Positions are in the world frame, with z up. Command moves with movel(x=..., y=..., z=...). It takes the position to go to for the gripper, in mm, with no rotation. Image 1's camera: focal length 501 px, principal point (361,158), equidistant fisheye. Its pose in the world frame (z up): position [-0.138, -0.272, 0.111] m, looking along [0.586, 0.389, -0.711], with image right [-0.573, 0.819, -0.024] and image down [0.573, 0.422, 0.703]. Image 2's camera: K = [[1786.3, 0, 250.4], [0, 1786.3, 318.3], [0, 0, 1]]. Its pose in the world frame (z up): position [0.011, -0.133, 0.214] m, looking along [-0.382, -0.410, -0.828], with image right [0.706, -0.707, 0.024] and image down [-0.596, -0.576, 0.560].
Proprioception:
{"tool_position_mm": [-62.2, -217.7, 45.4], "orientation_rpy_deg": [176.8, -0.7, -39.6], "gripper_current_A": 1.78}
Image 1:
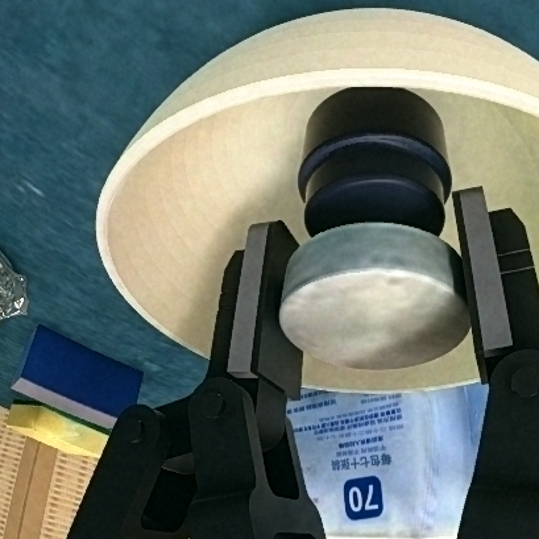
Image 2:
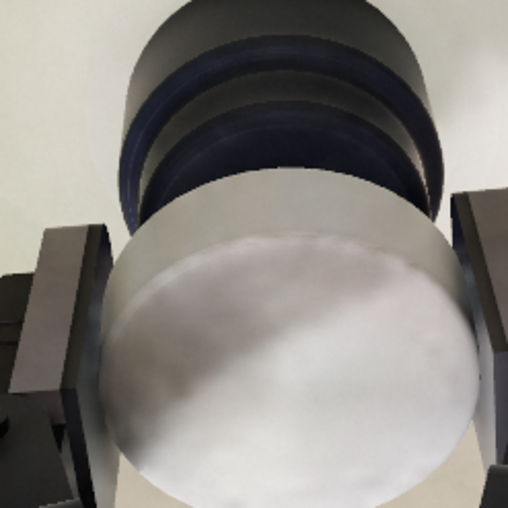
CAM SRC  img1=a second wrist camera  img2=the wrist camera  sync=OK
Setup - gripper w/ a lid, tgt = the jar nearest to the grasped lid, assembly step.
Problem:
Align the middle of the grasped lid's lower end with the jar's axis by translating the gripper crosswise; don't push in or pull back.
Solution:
movel(x=-61.6, y=-217.9, z=45.4)
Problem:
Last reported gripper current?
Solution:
1.78 A
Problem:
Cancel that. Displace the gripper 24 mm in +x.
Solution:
movel(x=-38.2, y=-217.7, z=45.4)
